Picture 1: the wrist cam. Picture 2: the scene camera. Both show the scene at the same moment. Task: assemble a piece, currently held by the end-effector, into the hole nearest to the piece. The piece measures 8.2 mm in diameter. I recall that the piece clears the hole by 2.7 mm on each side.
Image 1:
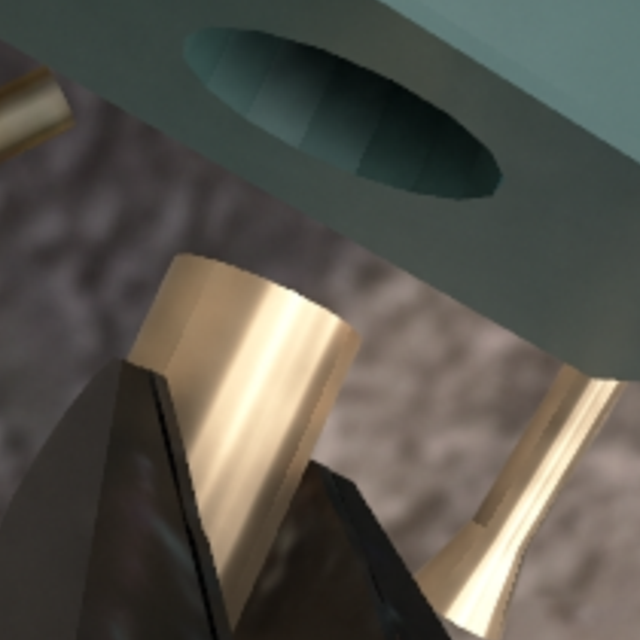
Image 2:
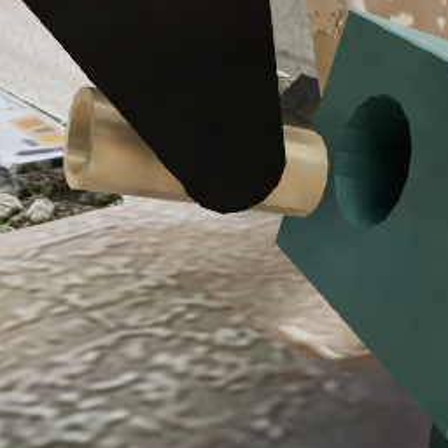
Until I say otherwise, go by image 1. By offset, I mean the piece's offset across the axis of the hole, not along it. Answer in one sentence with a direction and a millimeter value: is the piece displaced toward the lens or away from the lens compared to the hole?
It is displaced 2.5 mm away from the lens.
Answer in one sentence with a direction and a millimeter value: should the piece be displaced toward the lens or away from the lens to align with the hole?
It should be displaced 2.5 mm toward the lens.
